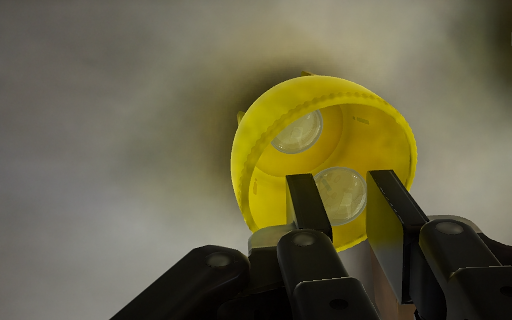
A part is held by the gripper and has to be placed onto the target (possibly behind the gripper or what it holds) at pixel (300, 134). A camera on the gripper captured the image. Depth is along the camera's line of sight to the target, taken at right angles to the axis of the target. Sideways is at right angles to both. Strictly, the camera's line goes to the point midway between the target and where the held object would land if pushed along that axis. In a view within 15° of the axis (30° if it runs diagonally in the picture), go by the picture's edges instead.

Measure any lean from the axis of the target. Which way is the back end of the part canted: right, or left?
It's canted left.
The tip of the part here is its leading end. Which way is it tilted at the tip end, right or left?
right
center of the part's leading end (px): (334,191)
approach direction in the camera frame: [-0.29, -0.50, 0.82]
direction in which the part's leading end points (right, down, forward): [-0.08, -0.56, 0.82]
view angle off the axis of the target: 35.5°
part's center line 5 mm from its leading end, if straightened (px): (341,200)
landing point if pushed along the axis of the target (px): (297,141)
